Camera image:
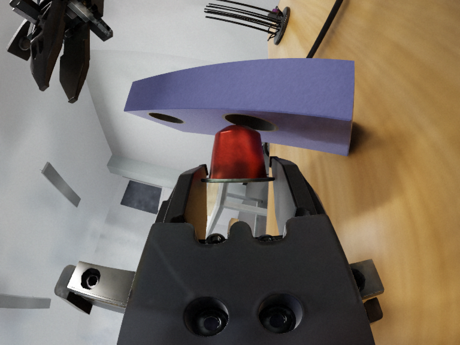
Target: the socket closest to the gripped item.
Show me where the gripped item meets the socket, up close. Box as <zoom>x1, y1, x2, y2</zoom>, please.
<zoom>170, 80, 310, 220</zoom>
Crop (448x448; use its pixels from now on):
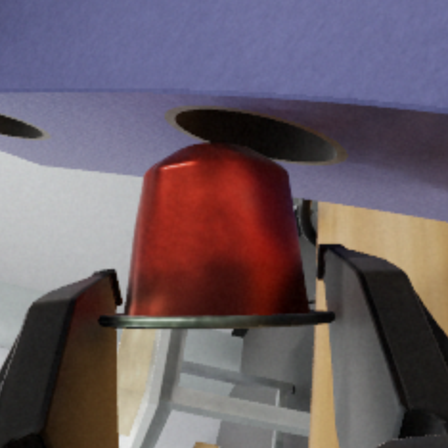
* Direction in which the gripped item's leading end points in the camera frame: [-0.02, -1.00, 0.00]

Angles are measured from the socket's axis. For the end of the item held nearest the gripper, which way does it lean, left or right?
right

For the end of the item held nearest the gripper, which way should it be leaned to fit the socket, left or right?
left
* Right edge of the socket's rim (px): (335, 157)
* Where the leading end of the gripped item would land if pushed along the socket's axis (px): (219, 123)
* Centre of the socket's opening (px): (255, 137)
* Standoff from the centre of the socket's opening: 4.6 mm

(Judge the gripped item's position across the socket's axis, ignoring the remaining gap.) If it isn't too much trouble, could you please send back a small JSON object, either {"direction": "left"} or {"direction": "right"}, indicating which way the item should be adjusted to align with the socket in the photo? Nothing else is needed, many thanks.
{"direction": "right"}

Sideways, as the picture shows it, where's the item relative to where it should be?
Too far left

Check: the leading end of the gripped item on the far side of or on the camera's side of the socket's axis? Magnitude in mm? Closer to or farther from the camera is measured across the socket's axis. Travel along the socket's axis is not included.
4.0 mm to the camera's side

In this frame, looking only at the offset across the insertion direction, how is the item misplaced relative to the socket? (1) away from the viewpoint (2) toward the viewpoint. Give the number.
2
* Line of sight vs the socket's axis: 76°
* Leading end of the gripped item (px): (213, 150)
